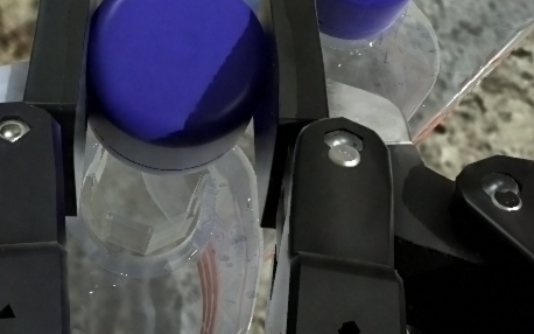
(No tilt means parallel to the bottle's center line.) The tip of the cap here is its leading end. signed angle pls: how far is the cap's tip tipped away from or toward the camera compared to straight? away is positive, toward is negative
+3°
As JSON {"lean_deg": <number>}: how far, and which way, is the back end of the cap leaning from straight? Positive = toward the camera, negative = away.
{"lean_deg": 3}
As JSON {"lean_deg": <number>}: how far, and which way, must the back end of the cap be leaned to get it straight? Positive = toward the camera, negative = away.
{"lean_deg": -3}
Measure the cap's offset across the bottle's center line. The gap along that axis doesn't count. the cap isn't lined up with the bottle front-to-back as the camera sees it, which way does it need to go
forward, toward the camera
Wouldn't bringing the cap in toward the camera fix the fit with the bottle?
Yes
